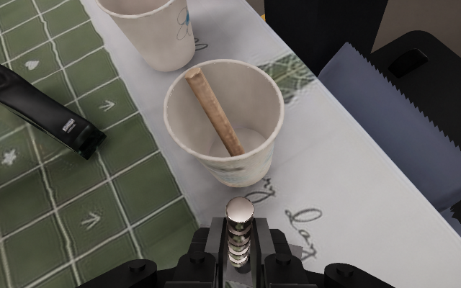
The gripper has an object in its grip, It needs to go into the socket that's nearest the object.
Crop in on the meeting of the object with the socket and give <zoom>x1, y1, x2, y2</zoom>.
<zoom>200, 188, 300, 288</zoom>
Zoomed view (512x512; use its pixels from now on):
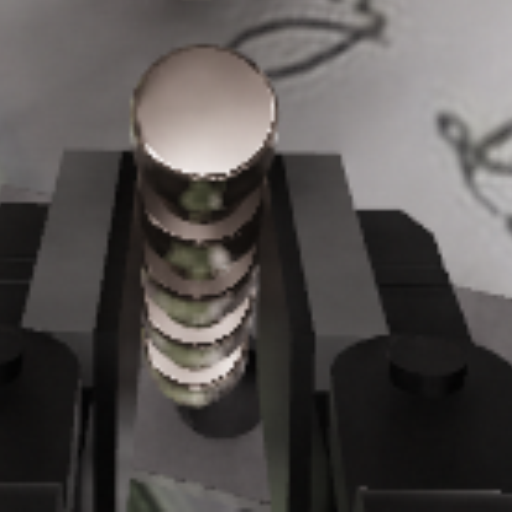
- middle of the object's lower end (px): (193, 372)
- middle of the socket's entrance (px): (221, 381)
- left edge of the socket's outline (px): (168, 382)
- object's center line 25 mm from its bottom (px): (196, 310)
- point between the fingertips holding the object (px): (199, 290)
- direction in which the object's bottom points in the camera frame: [0.01, 0.55, 0.84]
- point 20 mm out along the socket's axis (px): (202, 359)

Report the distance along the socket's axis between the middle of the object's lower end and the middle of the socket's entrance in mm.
Hard to tell from nearly end-on: probably 0 to 19 mm. A side view would help.
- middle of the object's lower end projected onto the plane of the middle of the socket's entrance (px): (204, 383)
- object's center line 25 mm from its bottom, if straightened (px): (164, 341)

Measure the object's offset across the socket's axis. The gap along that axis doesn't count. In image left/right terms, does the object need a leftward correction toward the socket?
No

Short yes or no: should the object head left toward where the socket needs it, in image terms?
No

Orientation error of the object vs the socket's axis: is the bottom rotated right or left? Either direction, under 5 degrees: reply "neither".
left

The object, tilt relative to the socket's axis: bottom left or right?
left

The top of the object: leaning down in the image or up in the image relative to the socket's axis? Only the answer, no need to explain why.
up

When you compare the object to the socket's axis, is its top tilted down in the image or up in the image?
up
